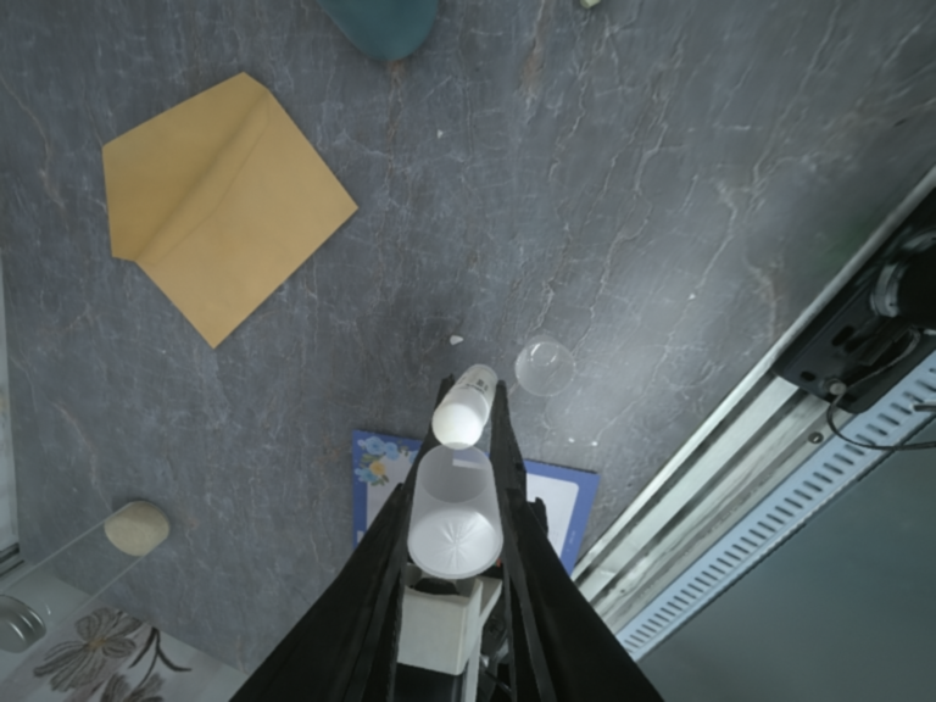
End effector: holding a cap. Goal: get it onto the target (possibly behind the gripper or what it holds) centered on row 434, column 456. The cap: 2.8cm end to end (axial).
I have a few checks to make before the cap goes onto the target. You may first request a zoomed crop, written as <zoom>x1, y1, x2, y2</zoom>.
<zoom>320, 360, 580, 620</zoom>
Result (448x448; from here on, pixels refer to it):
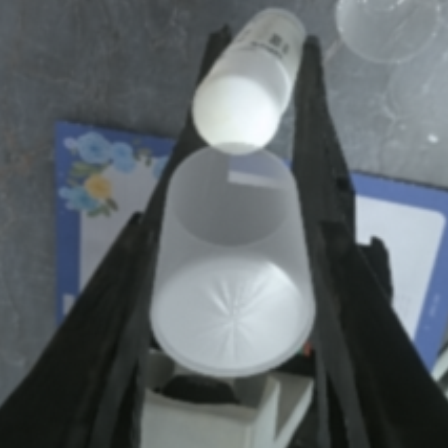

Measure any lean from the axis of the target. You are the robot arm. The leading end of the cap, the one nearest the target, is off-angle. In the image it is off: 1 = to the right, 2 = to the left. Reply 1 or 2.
2

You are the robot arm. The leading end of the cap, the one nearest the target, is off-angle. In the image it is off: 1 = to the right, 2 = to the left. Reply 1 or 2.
2

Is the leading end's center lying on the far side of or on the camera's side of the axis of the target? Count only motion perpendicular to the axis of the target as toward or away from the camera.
Camera's side

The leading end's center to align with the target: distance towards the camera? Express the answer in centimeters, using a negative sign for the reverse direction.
-0.7
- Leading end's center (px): (232, 197)
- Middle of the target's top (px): (233, 128)
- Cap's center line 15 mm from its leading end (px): (232, 255)
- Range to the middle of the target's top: 15.2 cm
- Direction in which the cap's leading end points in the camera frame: [-0.04, -0.32, 0.95]
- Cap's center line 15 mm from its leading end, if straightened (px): (215, 254)
